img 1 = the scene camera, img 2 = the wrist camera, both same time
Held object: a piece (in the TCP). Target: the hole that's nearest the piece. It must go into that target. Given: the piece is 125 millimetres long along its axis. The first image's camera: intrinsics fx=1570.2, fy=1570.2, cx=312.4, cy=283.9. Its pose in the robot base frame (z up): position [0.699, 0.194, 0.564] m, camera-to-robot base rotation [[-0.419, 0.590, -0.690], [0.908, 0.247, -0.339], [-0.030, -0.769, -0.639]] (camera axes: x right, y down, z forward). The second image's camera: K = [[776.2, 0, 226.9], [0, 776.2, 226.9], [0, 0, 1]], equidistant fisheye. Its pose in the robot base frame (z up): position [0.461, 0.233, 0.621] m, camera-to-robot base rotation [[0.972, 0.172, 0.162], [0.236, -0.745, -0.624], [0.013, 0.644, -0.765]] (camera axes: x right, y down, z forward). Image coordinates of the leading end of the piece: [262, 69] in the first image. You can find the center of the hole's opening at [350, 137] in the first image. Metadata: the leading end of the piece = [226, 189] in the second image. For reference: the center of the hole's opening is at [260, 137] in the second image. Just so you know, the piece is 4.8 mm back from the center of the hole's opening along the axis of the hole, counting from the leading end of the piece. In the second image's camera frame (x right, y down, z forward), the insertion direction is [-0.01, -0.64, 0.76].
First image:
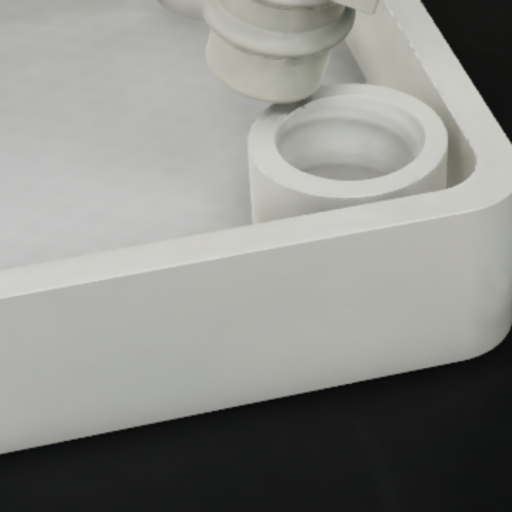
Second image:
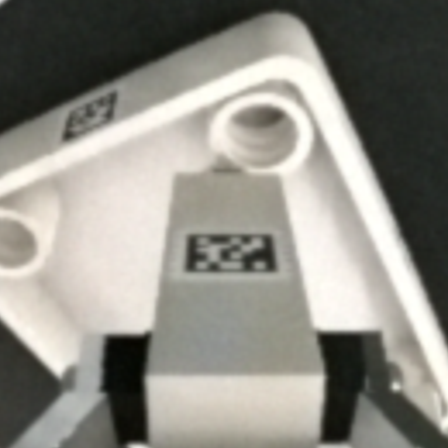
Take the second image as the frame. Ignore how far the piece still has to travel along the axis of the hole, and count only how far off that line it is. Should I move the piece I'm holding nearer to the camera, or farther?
I should move it nearer.

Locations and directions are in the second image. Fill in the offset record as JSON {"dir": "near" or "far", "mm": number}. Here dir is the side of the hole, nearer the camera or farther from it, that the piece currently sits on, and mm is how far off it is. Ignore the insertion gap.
{"dir": "far", "mm": 16.2}

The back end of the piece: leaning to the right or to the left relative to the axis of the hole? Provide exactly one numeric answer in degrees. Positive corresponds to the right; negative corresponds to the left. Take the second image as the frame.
1

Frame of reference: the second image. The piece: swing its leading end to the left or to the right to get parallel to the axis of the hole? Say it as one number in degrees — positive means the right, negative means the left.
1

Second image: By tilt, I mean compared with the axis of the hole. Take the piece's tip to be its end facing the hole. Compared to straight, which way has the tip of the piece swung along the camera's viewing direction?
Away from the camera
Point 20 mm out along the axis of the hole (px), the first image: [348, 30]
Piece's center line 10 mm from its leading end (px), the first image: [276, 20]
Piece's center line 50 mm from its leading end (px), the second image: [228, 258]
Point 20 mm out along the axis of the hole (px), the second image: [263, 175]
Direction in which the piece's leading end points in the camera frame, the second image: [-0.01, -0.40, 0.92]
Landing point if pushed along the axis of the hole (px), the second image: [225, 180]
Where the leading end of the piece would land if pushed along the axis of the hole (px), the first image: [264, 93]

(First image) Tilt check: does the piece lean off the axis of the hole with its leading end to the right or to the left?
Left

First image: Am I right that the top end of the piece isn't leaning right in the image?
No
